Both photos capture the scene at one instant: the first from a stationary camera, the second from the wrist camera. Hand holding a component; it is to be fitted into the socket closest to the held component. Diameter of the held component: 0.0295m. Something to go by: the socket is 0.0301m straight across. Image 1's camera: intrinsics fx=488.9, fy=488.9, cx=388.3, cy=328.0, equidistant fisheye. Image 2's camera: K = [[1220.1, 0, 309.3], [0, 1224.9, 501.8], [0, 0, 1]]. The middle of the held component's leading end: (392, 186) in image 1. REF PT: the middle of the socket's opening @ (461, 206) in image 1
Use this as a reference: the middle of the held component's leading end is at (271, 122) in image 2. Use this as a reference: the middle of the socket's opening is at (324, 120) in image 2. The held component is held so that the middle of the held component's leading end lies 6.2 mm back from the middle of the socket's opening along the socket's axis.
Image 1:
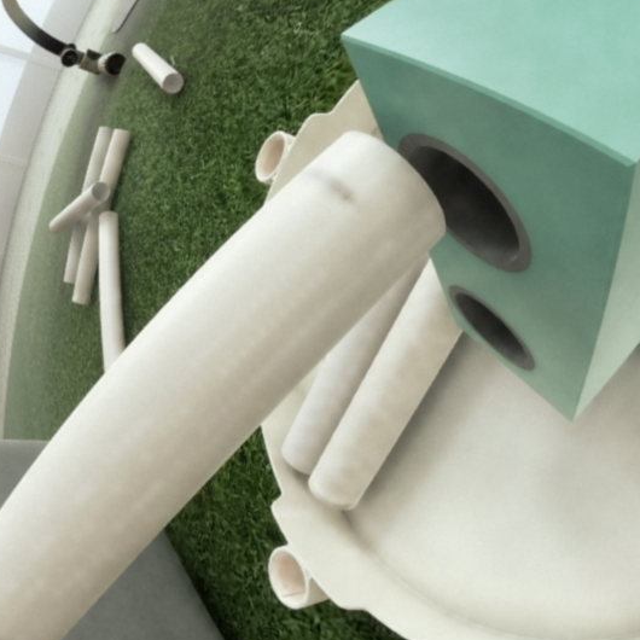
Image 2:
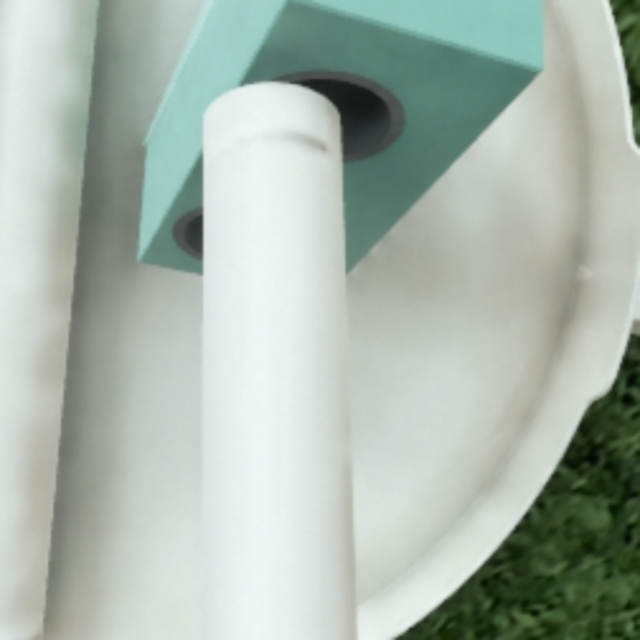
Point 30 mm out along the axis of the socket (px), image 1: (353, 308)
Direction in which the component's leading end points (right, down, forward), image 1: [0.68, -0.71, 0.15]
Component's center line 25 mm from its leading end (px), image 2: (273, 227)
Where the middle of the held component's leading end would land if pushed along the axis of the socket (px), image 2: (273, 97)
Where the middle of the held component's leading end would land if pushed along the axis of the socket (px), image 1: (413, 167)

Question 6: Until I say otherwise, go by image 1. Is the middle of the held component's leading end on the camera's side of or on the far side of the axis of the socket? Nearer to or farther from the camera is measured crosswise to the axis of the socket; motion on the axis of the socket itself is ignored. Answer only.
Far side

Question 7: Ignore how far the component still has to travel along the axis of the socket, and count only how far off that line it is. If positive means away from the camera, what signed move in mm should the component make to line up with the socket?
-5 mm

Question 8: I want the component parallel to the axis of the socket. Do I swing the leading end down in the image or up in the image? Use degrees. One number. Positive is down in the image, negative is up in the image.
2

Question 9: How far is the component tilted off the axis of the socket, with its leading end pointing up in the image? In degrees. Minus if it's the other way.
2

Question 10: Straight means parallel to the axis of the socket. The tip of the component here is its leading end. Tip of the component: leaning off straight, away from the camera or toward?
Away

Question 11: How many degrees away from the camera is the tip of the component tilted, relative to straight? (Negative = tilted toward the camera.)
3°
